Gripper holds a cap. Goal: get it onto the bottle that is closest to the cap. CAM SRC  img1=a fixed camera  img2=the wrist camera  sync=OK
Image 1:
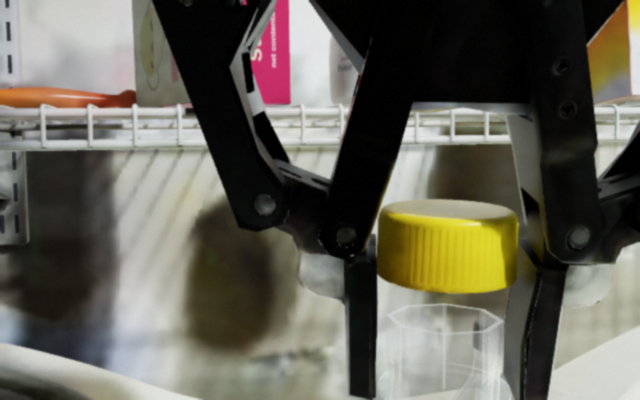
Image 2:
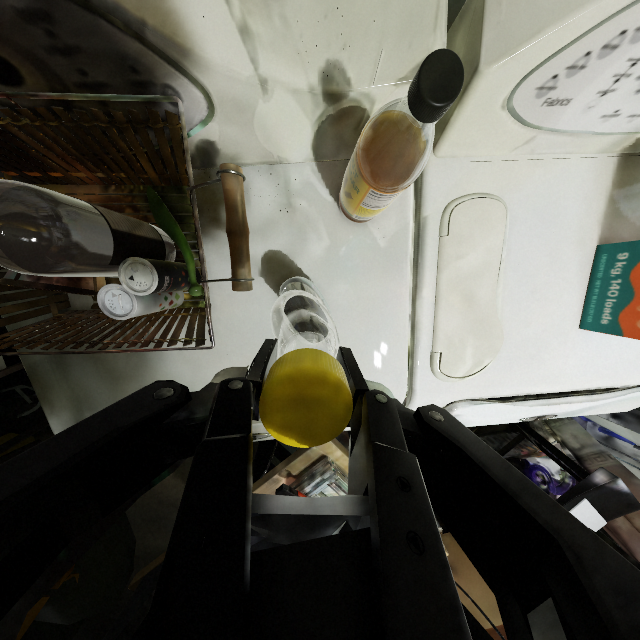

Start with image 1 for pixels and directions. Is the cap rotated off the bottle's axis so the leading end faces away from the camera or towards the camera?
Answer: Away

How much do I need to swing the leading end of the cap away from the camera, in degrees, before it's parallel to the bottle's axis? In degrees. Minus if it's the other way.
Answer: -3.4

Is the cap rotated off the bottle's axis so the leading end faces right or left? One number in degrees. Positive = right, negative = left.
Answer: -1.2
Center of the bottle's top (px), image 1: [444, 317]
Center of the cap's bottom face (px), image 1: [444, 274]
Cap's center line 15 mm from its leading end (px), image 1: [447, 215]
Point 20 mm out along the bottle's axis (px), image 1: [445, 239]
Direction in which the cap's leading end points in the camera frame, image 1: [-0.01, 0.99, 0.15]
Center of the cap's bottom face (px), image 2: [306, 384]
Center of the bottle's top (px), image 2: [306, 374]
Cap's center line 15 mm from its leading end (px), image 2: [306, 408]
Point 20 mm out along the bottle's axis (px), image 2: [306, 398]
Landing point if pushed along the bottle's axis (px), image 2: [307, 372]
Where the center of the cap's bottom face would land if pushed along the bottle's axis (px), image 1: [444, 316]
